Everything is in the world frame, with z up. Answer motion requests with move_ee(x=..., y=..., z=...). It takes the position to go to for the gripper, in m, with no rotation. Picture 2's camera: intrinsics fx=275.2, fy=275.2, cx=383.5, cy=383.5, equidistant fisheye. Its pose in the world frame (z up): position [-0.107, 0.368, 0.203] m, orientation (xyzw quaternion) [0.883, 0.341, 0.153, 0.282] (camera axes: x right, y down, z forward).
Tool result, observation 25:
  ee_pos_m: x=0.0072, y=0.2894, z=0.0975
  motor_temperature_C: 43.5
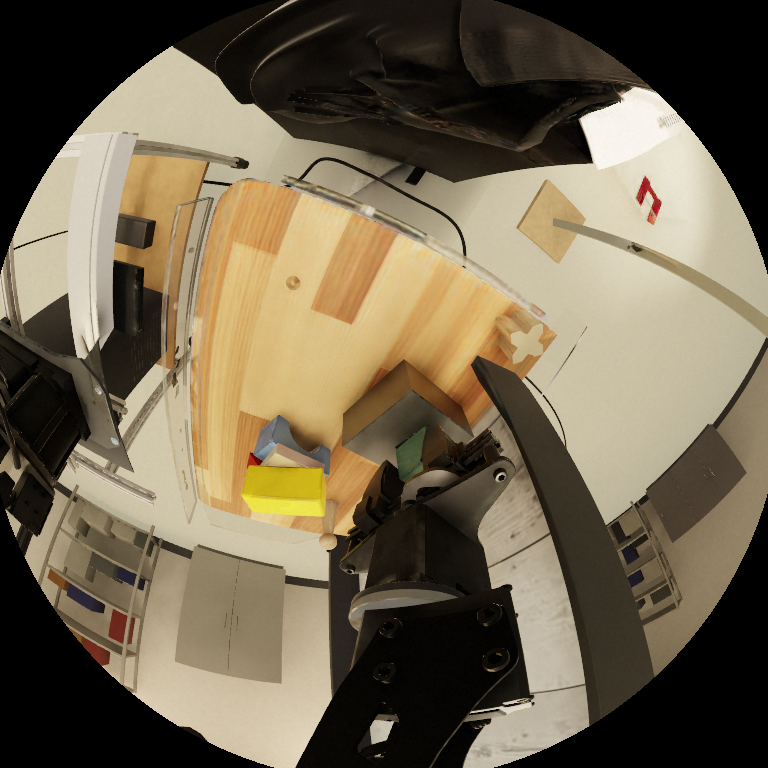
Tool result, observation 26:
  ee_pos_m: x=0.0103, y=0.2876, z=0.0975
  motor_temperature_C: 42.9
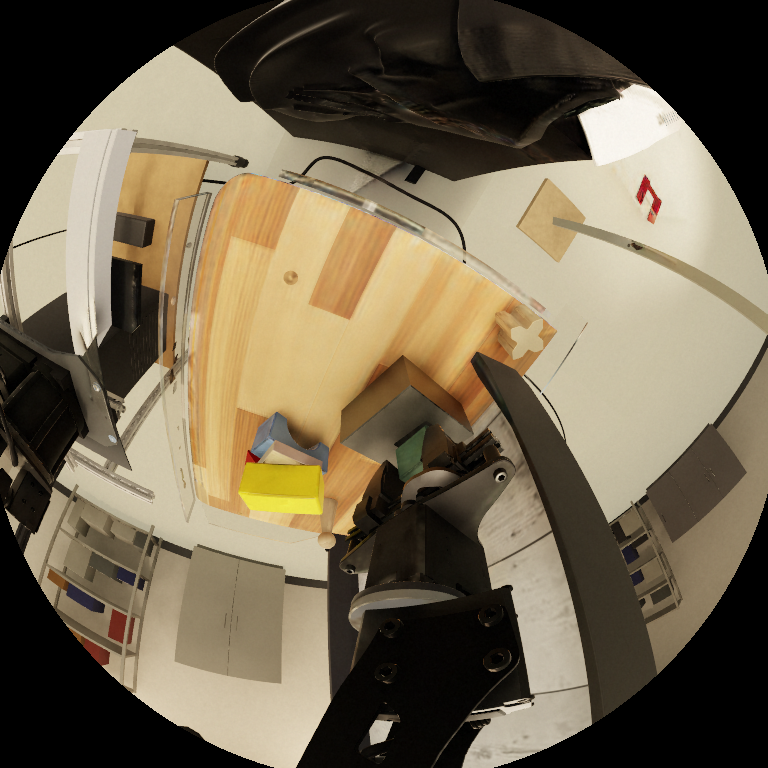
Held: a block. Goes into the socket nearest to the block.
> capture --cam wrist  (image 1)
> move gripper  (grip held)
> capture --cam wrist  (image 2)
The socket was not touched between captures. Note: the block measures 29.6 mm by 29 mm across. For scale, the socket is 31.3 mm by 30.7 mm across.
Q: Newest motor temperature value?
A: 42.9 C
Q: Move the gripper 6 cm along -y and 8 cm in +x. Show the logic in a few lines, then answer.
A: Now at x=0.0103, y=0.2876, z=0.0975
Move by x=0.0800, y=-0.0600, z=0.0000
x: 0.0103 + 0.0800 = 0.0903
y: 0.2876 - 0.0600 = 0.2276
z: 0.0975 + 0.0000 = 0.0975
=> move_ee(x=0.0903, y=0.2276, z=0.0975)
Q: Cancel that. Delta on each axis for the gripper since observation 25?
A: x=0.0031, y=-0.0018, z=0.0000
